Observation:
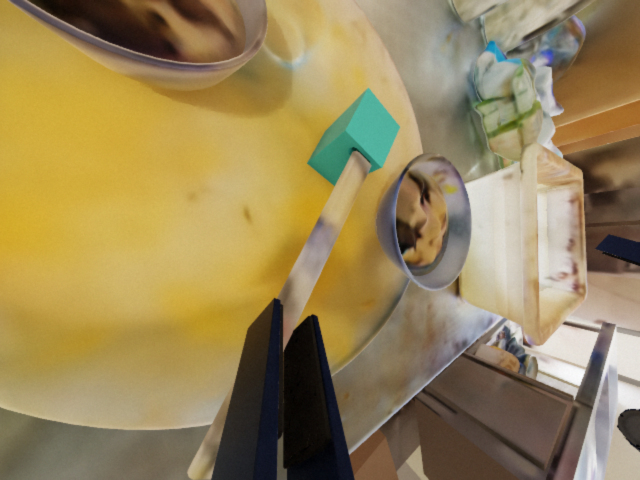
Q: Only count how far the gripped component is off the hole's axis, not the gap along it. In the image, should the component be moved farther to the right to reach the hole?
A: No
